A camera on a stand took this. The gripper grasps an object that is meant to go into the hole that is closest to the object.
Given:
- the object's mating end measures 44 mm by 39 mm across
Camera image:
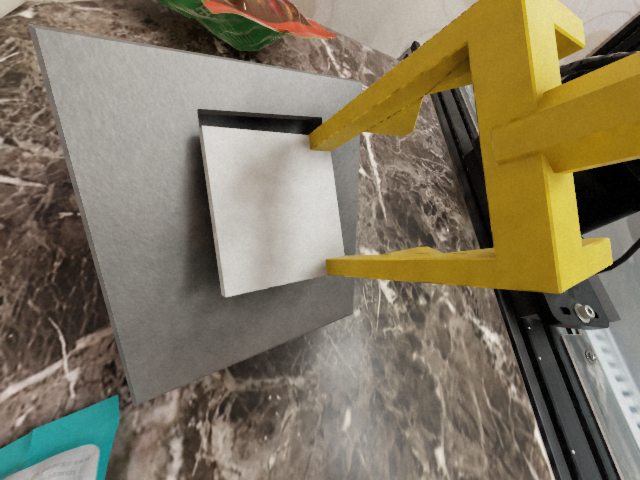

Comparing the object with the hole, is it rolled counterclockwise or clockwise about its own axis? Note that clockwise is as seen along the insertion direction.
Clockwise

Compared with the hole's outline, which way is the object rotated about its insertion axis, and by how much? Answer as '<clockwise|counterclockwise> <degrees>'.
clockwise 3

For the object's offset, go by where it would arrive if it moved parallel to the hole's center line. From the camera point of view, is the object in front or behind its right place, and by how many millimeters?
In front, 1 mm

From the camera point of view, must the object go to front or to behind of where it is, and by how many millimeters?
To behind, 1 mm

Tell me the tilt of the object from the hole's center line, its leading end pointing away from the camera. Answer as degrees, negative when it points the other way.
8

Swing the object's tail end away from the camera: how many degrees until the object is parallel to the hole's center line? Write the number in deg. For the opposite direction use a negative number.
8
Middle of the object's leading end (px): (278, 209)
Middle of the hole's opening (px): (271, 188)
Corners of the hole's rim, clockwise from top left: (196, 108), (322, 117), (322, 242), (217, 266)
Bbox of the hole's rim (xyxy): [196, 108, 322, 266]
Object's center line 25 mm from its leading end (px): (321, 191)
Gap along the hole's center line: 10 mm
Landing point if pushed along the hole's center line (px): (264, 204)
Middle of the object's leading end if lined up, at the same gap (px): (286, 192)
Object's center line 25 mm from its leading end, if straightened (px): (326, 227)
